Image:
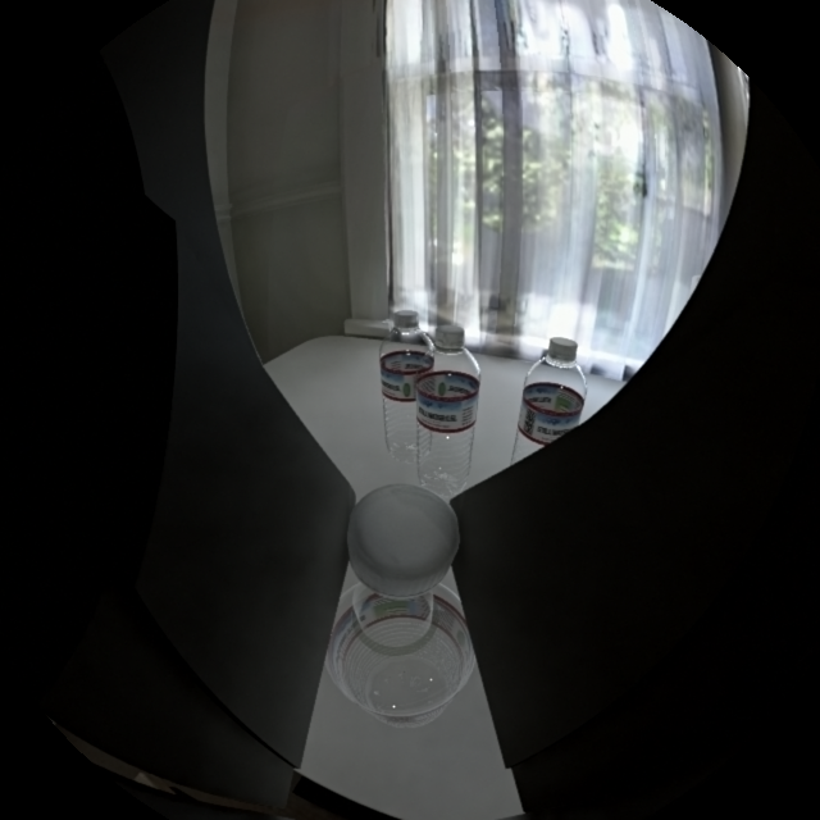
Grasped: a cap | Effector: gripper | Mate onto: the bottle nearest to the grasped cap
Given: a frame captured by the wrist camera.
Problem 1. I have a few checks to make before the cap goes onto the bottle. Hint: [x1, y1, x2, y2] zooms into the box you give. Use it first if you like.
[290, 500, 520, 730]
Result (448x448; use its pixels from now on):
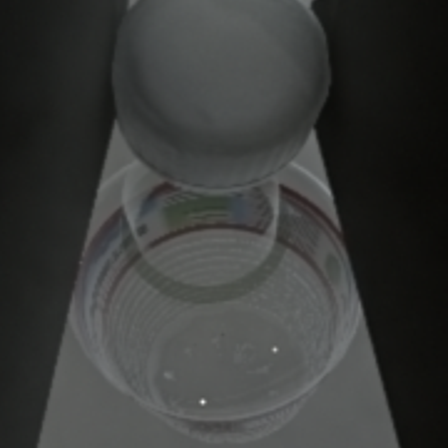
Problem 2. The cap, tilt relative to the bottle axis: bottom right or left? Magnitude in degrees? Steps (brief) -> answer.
Bottom at (214, 100)
10 mm back along its center line: (220, 67)
If it were straight, that would be at (212, 58)
The difference has a component of 7.4 px right
At about 7.69 px/mm, that's 7.4 / 7.69 = 1.0 mm
Its rear end leans asin(1.0 / 10) = 6° that way, so its bottom points left
Final answer: 6° left
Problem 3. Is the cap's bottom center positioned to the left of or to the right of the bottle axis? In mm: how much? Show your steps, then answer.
Bottom at (214, 100), bottle at (205, 223)
Gap along the axis ≈ 29.9 mm
Pushed straight on, it lands at (221, 189)
Its miss has a component of 19.8 px right
Scale that way ≈ 5.74 px/mm
Offset = 19.8 / 5.74 = 3.4 mm
Final answer: 3.4 mm right
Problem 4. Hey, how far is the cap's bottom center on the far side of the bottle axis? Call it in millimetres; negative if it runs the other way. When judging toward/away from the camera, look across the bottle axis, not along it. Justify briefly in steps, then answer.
Bottom at (214, 100), bottle at (205, 223)
Gap along the axis ≈ 29.9 mm
Pushed straight on, it lands at (221, 189)
Its miss has a component of 32.4 px to the far side
Scale that way ≈ 4.93 px/mm
Offset = 32.4 / 4.93 = 6.6 mm
Final answer: 6.6
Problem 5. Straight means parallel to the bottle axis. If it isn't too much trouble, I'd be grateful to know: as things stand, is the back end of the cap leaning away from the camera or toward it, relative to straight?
Toward
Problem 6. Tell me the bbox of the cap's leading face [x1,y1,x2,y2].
[114, 17, 312, 193]
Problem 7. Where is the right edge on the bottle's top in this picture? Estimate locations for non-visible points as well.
(291, 214)
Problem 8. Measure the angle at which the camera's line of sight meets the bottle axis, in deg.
23
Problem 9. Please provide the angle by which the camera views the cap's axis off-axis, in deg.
26
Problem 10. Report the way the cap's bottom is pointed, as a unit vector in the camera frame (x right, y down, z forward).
[-0.10, 0.76, 0.64]
